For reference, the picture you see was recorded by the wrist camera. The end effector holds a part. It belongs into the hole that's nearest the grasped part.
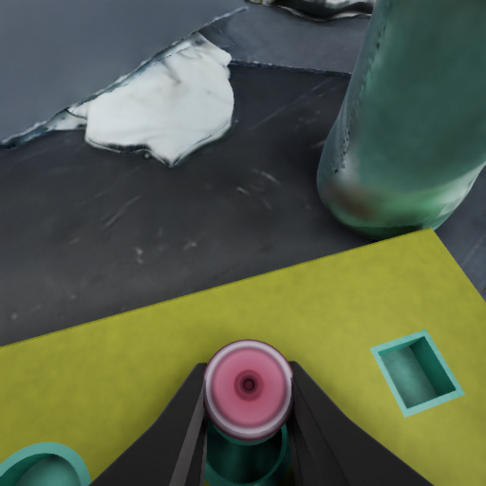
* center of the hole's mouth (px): (243, 433)
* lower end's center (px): (247, 398)
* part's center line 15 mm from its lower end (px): (248, 388)
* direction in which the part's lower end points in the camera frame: [-0.01, 0.55, 0.84]
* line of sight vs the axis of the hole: 4°
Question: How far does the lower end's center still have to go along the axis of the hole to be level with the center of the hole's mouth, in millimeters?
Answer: Unclear when looking along the axis: roughly 0 to 10 mm. A side view would settle it.
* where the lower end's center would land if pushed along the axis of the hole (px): (247, 399)
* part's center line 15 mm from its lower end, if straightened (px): (249, 390)
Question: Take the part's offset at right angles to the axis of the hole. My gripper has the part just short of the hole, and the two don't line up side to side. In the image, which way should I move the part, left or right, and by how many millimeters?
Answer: Left, 1.1 mm
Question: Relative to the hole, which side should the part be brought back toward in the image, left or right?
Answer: Left
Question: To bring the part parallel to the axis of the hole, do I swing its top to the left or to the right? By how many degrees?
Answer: right, 1°
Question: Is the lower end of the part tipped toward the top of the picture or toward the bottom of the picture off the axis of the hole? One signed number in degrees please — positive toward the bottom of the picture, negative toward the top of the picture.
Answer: 1
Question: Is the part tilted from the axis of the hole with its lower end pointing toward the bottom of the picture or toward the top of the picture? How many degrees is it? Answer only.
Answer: down, 1°
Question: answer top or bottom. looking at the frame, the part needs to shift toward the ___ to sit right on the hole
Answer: bottom
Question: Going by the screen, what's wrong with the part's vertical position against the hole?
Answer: It's high
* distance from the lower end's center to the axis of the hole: 9.4 mm
